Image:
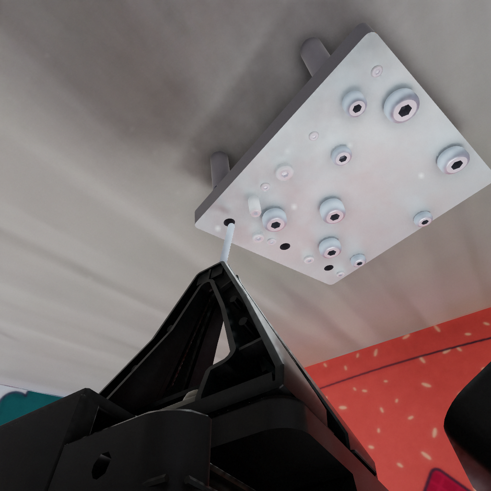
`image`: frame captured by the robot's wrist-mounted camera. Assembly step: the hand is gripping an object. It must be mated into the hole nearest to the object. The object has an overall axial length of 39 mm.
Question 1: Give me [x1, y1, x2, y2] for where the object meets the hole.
[180, 160, 290, 270]
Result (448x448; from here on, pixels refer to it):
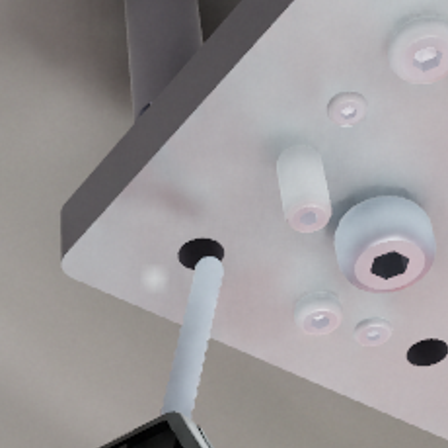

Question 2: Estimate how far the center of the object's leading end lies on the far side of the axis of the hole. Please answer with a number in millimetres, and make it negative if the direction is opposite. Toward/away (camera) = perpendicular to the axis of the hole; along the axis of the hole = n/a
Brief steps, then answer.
Leading end at [210, 266], hole at [201, 254]
Gap along the axis ≈ 8.3 mm
Pushed straight in, it lands at [204, 217]
Its miss has a component of 36.1 px nearer to the camera
Scale that way ≈ 5.59 px/mm
Offset = 36.1 / 5.59 = 6.5 mm
Final answer: -6.5

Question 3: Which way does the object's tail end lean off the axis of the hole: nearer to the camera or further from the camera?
nearer

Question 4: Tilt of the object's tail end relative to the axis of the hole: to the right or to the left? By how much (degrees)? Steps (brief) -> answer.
Leading end at [210, 266]
20 mm back along its center line: [183, 379]
If it were straight, that would be at [226, 397]
The difference has a component of 39.7 px to the left
At about 9.06 px/mm, that's 39.7 / 9.06 = 4.4 mm
Its tail end leans asin(4.4 / 20) = 13° that way, so its leading end points to the right
Final answer: left, 13°
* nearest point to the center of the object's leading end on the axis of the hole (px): [206, 302]
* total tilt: 15°
